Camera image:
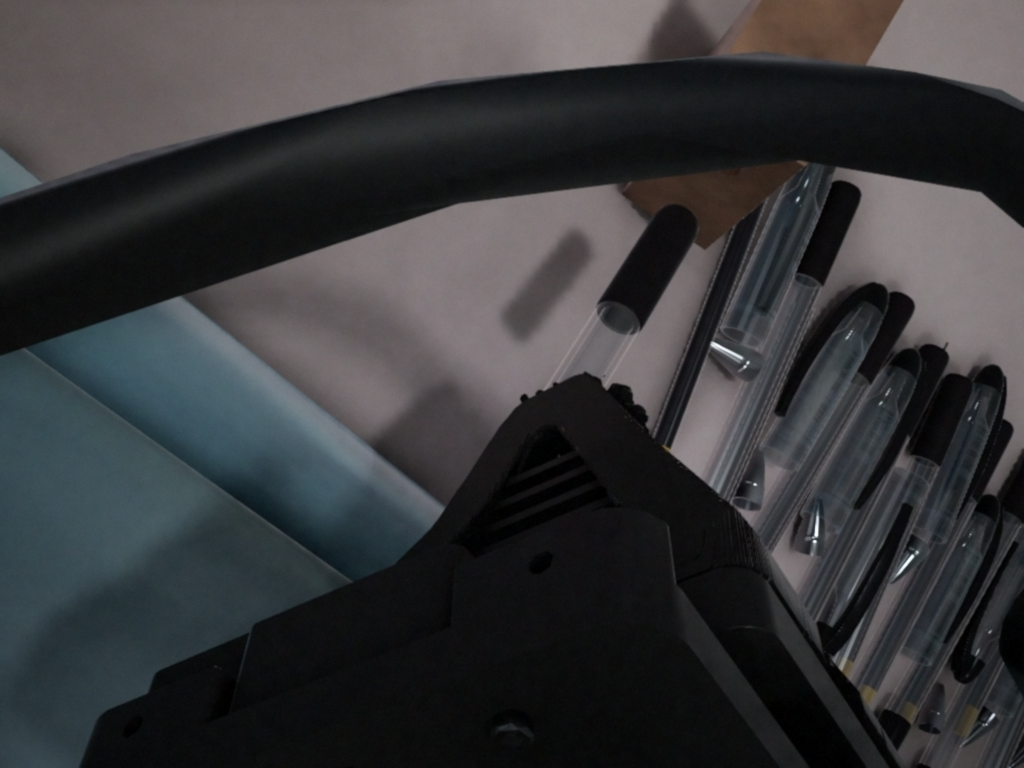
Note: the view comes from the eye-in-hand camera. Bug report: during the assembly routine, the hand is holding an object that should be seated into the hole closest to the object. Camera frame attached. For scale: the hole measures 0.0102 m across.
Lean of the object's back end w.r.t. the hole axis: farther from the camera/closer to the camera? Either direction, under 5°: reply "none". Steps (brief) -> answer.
If it were straight, the object would be seen about 65° from end-on
It's seen about 48° from end-on
Its back end leans 65 - 48 = 17° closer to the camera, so its leading end points farther from the camera
So: closer

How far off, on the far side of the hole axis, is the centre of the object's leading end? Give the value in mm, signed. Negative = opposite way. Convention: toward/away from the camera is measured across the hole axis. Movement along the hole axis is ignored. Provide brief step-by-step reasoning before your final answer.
Leading end at [679, 219], hole at [718, 159]
Gap along the axis ≈ 15.9 mm
Pushed straight in, it lands at [717, 157]
Its miss has a component of 1.1 px closer to the camera
Scale that way ≈ 2.43 px/mm
Offset = 1.1 / 2.43 = 0.5 mm
So: -0.5
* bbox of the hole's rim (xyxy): [695, 142, 741, 175]
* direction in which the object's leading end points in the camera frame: [0.47, -0.72, 0.51]
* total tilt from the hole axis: 16°
